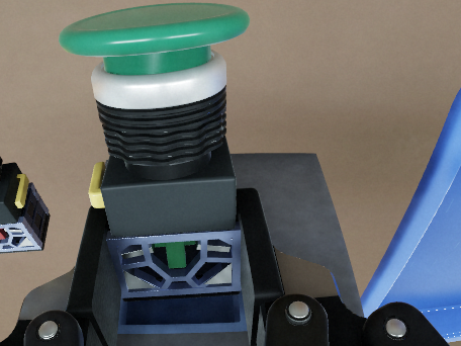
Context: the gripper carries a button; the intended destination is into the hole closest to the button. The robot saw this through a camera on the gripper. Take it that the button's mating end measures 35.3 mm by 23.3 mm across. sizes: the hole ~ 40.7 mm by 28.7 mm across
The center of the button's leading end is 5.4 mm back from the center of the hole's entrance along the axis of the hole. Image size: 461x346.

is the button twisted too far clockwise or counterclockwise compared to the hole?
counterclockwise

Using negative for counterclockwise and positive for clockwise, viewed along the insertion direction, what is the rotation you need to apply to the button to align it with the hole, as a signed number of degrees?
+2°

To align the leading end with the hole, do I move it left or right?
left

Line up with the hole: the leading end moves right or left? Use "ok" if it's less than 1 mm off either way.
left

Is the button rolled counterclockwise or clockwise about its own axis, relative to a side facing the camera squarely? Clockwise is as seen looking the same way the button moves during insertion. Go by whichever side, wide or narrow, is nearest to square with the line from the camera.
clockwise

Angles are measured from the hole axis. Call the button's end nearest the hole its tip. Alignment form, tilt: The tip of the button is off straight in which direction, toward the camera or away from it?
The tip is off straight by 11° toward the camera.

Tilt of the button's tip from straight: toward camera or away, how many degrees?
Toward, 11°

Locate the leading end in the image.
[180, 273]

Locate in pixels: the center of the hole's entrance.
[174, 284]

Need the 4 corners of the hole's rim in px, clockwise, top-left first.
[117, 251], [234, 247], [240, 322], [109, 325]

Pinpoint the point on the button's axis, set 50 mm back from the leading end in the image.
[164, 124]

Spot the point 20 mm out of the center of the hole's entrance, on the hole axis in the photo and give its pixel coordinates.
[168, 247]

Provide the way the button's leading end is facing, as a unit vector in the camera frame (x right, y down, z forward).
[0.07, 0.71, 0.70]

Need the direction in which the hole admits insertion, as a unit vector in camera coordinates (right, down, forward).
[0.06, 0.57, 0.82]

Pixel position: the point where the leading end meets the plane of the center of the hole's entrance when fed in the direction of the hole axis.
[181, 282]
